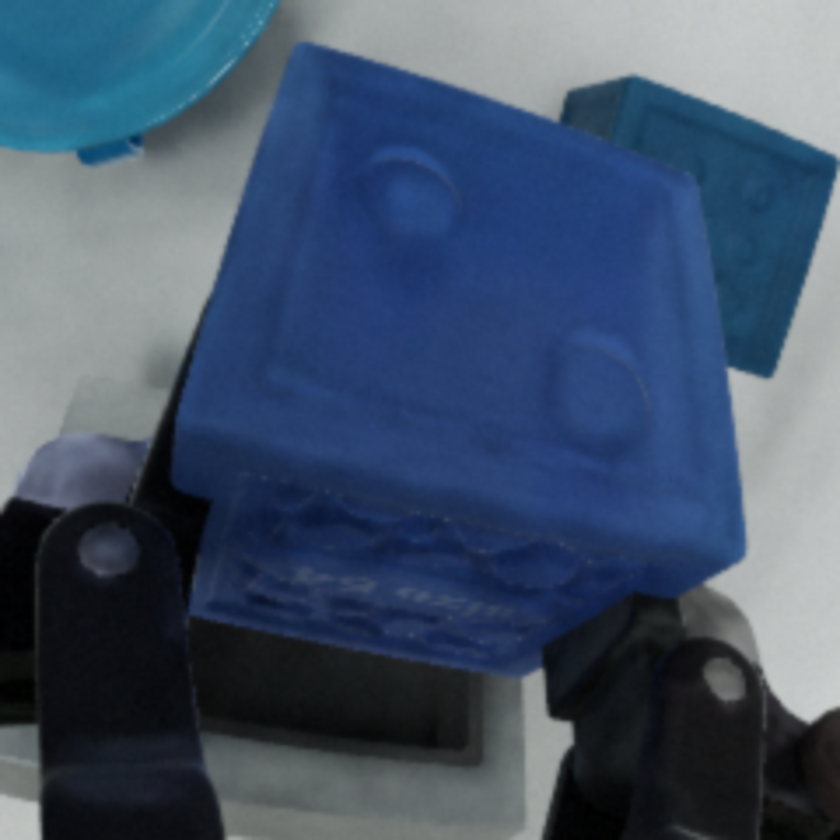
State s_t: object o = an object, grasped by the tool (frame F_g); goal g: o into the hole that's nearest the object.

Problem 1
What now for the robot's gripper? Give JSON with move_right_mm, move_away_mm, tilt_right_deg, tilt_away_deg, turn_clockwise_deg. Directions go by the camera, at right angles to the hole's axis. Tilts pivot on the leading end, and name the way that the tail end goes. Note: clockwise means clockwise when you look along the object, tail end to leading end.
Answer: {"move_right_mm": 0.9, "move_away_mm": 0.7, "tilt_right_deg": -6, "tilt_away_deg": 8, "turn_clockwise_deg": -1}

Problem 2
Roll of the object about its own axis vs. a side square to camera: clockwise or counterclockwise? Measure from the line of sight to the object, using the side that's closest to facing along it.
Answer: Counterclockwise
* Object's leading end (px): [369, 480]
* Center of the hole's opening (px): [331, 599]
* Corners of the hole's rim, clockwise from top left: [213, 460], [466, 504], [467, 751], [166, 712]
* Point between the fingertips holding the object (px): [412, 391]
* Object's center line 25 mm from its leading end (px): [420, 397]
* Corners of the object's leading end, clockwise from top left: [232, 299], [532, 377], [524, 681], [157, 614]
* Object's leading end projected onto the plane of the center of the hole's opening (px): [325, 600]
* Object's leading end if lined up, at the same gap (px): [376, 479]
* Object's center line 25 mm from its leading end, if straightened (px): [409, 370]
